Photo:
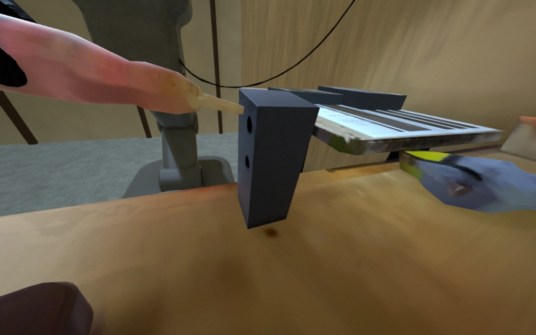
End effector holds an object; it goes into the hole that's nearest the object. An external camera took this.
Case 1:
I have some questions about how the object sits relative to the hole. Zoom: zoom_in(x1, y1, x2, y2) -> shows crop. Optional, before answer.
zoom_in(160, 50, 260, 150)
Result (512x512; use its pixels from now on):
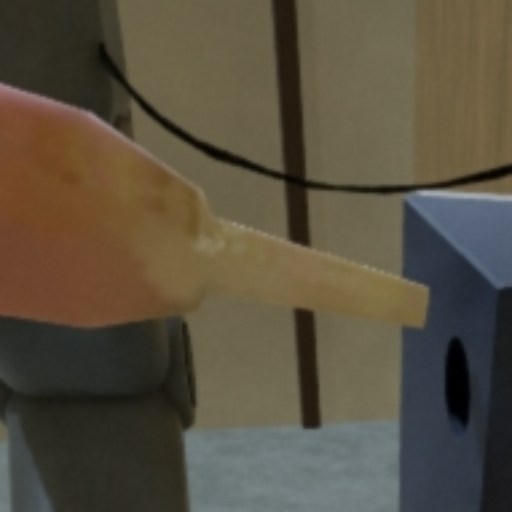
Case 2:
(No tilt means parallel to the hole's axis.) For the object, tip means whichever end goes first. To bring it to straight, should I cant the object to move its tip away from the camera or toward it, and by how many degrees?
Tip away from the camera, 11°
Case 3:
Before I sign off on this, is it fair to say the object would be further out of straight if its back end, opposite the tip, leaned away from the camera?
Yes
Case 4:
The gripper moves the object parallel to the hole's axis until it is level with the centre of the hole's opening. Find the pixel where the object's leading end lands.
[459, 308]
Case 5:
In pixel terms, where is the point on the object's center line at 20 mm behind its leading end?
[187, 256]
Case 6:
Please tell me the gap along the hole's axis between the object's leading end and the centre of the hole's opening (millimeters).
3.0
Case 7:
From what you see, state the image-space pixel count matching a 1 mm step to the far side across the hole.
2.9
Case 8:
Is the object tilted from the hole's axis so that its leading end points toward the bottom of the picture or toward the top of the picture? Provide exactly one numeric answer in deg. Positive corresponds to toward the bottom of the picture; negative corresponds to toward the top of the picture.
+12
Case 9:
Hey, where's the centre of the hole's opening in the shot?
[456, 388]
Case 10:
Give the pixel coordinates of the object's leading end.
[426, 307]
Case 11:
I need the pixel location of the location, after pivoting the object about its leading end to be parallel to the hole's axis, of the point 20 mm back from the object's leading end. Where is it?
[184, 305]
